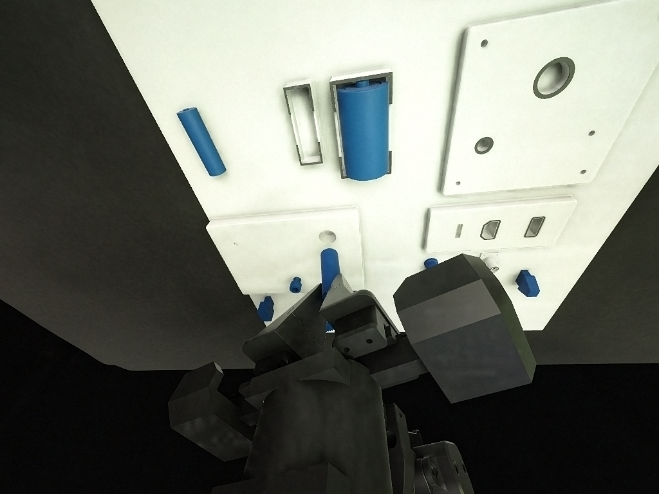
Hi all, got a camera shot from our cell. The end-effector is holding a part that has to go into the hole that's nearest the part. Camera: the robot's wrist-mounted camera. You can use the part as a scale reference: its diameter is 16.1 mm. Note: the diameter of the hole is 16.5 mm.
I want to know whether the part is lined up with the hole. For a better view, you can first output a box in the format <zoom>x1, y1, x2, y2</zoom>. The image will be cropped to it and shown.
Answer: <zoom>280, 190, 380, 290</zoom>
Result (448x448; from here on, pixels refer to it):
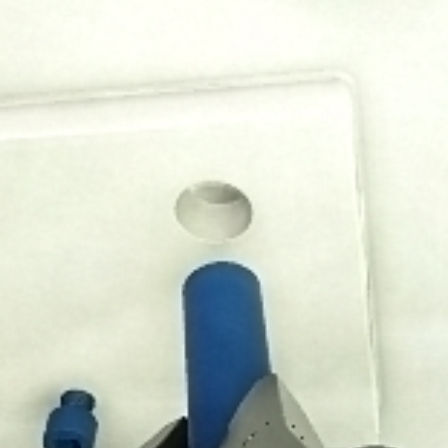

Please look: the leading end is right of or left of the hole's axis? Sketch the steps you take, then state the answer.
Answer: Leading end at (221, 289), hole at (213, 212)
Gap along the axis ≈ 20.8 mm
Pushed straight in, it lands at (228, 225)
Its miss has a component of 16.5 px right
Scale that way ≈ 4.6 px/mm
Offset = 16.5 / 4.6 = 3.6 mm
So: right

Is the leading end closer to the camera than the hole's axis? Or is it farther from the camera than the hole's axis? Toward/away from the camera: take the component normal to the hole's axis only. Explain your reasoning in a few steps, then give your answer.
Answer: Leading end at (221, 289), hole at (213, 212)
Gap along the axis ≈ 20.8 mm
Pushed straight in, it lands at (228, 225)
Its miss has a component of 11.1 px farther from the camera
Scale that way ≈ 3.54 px/mm
Offset = 11.1 / 3.54 = 3.1 mm
So: farther

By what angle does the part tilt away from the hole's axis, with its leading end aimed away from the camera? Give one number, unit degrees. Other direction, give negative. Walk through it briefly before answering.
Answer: Leading end at (221, 289)
30 mm back along its center line: (230, 396)
If it were straight, that would be at (209, 398)
The difference has a component of 2.7 px closer to the camera
At about 3.61 px/mm, that's 2.7 / 3.61 = 0.7 mm
Its back end leans asin(0.7 / 30) = 1° that way, so its leading end points farther from the camera
So: 1

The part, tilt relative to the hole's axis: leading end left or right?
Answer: left

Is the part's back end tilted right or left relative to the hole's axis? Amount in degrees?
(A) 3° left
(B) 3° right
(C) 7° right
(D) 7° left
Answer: C
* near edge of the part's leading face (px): (225, 259)
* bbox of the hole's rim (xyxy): [175, 182, 251, 241]
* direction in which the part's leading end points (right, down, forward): [-0.06, -0.64, 0.76]
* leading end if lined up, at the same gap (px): (205, 276)
